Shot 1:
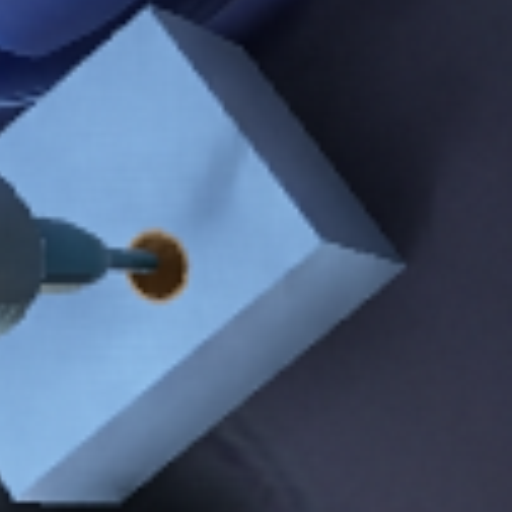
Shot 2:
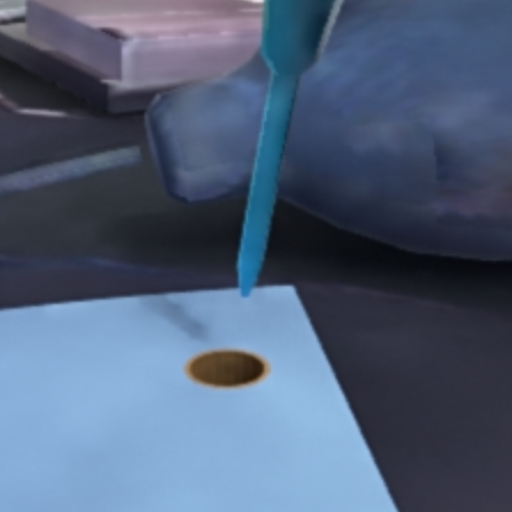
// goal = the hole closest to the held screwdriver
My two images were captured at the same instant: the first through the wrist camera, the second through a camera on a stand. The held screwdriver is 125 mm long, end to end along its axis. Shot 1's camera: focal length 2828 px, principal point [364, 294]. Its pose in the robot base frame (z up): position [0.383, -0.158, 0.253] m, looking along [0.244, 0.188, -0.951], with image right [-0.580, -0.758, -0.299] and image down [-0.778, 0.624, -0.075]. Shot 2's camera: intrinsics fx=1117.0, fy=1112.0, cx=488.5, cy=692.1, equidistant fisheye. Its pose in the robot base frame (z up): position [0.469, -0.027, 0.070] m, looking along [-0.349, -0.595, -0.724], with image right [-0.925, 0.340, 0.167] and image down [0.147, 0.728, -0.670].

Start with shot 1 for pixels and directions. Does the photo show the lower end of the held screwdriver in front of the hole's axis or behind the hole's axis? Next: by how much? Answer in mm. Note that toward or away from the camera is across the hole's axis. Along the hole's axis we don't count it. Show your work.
Shot 1: leading end at [156, 262], hole at [156, 266]
Shot 2: leading end at [244, 295], hole at [227, 368]
Let g be the gap along the axis, d the offset away from shot 1's camera, and s the offset downward in shot 1
s ≈ -0.3 mm
In shot 1 it looks 0.1 mm out along the axis: 0.38 g + 0.93 d = 0.1
In shot 2 it looks 5.5 mm out along the axis: 0.85 g - 0.4 d - 0.34 s = 5.5
Solving: g = 5.4 mm, d = -2.1 mm
So: 2.1 mm in front
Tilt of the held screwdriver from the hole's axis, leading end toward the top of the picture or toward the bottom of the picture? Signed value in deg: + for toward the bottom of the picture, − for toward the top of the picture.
-3
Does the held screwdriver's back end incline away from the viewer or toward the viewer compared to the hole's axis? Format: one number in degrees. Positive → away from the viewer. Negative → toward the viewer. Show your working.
Leading end at [156, 262]
30 mm back along its center line: [39, 255]
If it were straight, that would be at [9, 227]
The difference has a component of 34.7 px toward the viewer
At about 12.21 px/mm, that's 34.7 / 12.21 = 2.8 mm
Its back end leans asin(2.8 / 30) = 5° that way, so its leading end points away from the viewer
So: -5
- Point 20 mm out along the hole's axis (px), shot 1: [65, 245]
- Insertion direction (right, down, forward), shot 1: [0.30, 0.08, 0.95]
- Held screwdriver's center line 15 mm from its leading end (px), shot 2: [278, 107]
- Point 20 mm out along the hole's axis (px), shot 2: [240, 121]
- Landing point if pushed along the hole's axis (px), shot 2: [241, 356]
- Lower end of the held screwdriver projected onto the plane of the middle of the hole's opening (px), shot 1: [179, 267]
